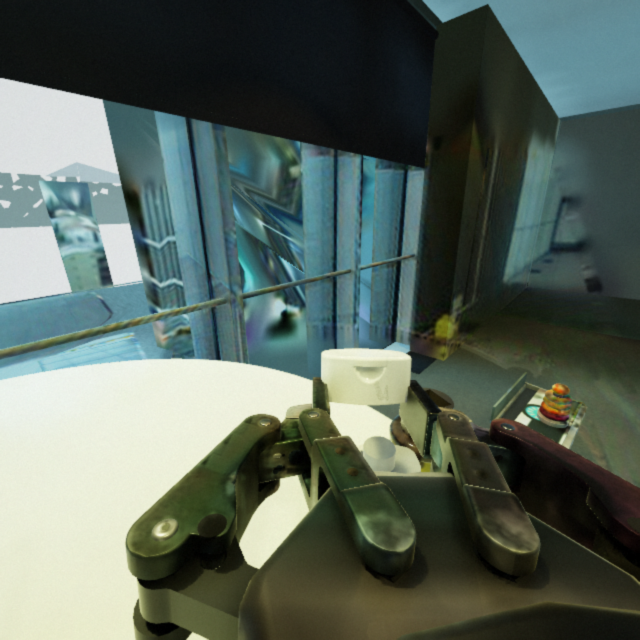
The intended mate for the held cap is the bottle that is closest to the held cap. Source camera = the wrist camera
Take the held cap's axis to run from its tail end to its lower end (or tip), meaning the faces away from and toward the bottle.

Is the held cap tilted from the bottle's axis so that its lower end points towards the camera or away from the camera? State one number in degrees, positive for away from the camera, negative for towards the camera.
-15.8

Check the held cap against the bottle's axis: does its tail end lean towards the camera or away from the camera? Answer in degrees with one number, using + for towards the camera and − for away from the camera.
-15.8

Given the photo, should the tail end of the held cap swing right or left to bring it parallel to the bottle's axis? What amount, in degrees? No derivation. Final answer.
Left, 0.3°
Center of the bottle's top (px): (379, 447)
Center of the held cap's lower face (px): (364, 396)
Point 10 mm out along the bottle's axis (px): (379, 432)
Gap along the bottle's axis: 32.4 mm
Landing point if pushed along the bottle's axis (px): (363, 445)
